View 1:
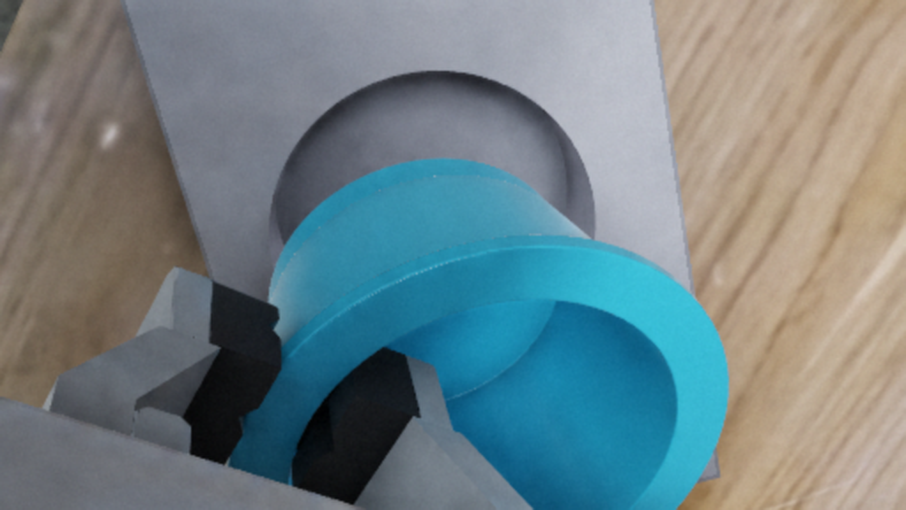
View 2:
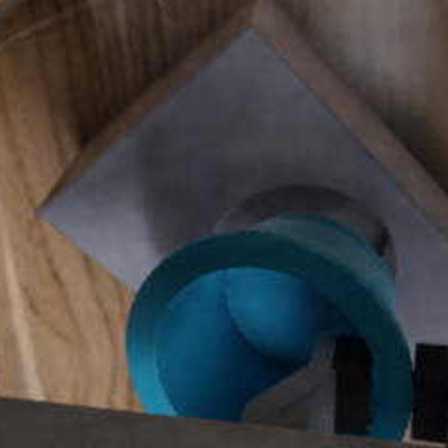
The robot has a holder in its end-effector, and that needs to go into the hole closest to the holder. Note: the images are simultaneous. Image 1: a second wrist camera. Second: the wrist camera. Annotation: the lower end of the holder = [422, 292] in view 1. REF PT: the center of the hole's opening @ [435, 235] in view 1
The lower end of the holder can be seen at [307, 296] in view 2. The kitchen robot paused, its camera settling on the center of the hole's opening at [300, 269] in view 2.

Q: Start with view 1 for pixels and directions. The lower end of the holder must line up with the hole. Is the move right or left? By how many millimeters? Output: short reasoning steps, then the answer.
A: Leading end at [422, 292], hole at [435, 235]
Gap along the axis ≈ 21.8 mm
Pushed straight in, it lands at [412, 252]
Its miss has a component of 26.9 px left
Scale that way ≈ 5.04 px/mm
Offset = 26.9 / 5.04 = 5.3 mm
Answer: Right, 5.3 mm

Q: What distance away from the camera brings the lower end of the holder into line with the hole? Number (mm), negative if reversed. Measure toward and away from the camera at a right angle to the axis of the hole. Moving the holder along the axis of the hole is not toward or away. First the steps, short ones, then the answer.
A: View 1: leading end at [422, 292], hole at [435, 235]
View 2: leading end at [307, 296], hole at [300, 269]
Let g be the gap along the axis, d the offset away from view 1's camera, and s the offset to the right in view 1
s ≈ -5.3 mm
In view 1 it looks 8.9 mm out along the axis: 0.33 g + 0.94 d + 0.04 s = 8.9
In view 2 it looks 8.3 mm out along the axis: 0.58 g - 0.57 d + 0.58 s = 8.3
Solving: g = 21.7 mm, d = 2.1 mm
Answer: -2.1

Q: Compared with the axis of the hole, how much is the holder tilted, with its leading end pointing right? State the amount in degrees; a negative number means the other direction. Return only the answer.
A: -4

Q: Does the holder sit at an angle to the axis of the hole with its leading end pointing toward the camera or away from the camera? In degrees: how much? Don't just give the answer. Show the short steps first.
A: Leading end at [422, 292]
30 mm back along its center line: [467, 405]
If it were straight, that would be at [440, 364]
The difference has a component of 51.0 px away from the camera
At about 5.85 px/mm, that's 51.0 / 5.85 = 8.7 mm
Its rear end leans asin(8.7 / 30) = 17° that way, so its leading end points toward the camera
Answer: Toward, 17°
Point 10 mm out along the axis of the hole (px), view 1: [440, 251]
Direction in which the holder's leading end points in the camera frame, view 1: [-0.26, -0.55, 0.79]
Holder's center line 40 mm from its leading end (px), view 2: [265, 369]
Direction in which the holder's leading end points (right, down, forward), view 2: [0.25, -0.30, 0.92]
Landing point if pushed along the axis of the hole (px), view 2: [307, 256]

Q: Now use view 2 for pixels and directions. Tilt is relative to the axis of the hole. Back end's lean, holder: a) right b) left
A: b

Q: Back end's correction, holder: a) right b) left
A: a

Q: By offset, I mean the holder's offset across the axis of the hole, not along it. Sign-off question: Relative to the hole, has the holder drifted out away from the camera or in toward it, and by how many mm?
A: In toward the camera, 5.2 mm

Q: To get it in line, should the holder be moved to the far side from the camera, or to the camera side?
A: To the far side from the camera, 5.2 mm.
